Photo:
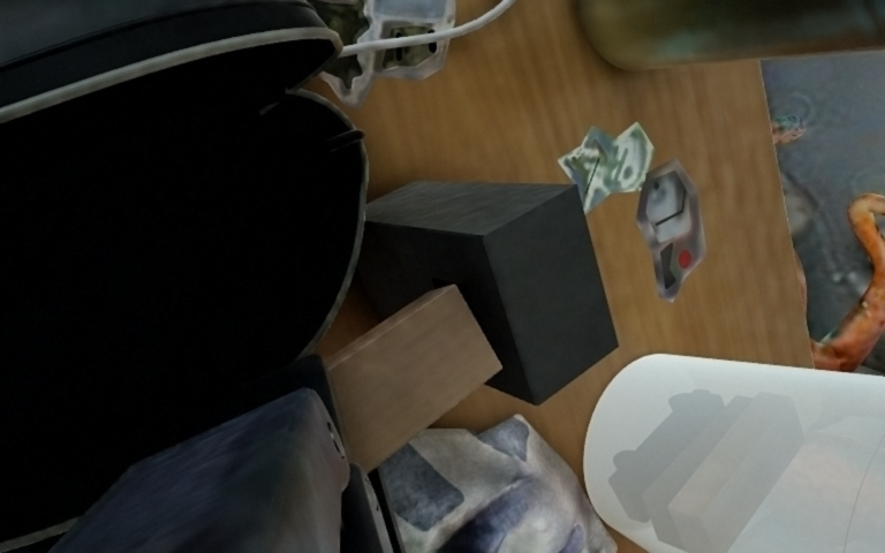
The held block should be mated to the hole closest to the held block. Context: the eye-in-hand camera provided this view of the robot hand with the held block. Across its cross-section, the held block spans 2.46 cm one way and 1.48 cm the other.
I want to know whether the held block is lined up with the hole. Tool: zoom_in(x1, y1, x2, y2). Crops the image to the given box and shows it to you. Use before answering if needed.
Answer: zoom_in(260, 140, 630, 510)
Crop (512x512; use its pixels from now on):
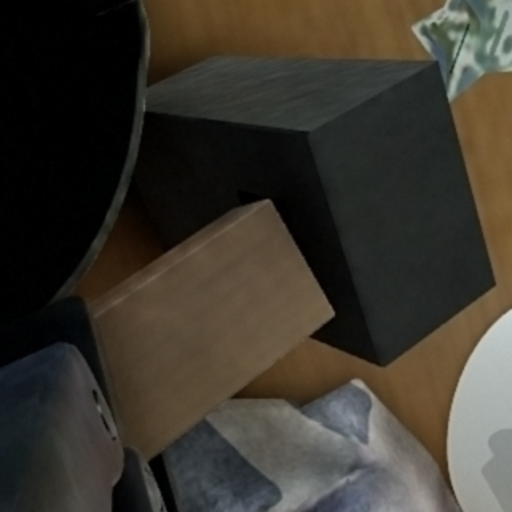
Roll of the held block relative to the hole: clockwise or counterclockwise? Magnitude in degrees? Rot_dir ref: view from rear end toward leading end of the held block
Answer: Counterclockwise, 16°
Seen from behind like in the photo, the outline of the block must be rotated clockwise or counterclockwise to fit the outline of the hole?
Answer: clockwise
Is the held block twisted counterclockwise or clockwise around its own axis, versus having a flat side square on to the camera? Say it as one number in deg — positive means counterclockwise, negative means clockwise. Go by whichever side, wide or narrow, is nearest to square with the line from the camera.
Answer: -13
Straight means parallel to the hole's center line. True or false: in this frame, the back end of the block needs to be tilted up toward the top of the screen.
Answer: True
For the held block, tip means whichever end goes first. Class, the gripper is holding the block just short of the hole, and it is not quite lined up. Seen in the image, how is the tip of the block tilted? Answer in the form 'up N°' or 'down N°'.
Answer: up 3°
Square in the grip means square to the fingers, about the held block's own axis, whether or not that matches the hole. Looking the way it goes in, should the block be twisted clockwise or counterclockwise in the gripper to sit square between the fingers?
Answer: It should be twisted clockwise in the gripper.
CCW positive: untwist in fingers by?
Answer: -27°
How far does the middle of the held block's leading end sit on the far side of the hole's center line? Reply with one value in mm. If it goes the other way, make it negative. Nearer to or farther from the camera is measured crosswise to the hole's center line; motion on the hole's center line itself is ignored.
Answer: -14.2
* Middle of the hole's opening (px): (280, 255)
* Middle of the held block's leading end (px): (284, 259)
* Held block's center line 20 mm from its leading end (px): (201, 318)
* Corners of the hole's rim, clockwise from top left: (235, 189), (285, 200), (326, 322), (275, 303)
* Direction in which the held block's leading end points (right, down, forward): [0.74, -0.48, 0.47]
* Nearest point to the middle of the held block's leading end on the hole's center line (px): (254, 271)
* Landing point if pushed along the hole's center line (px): (312, 242)
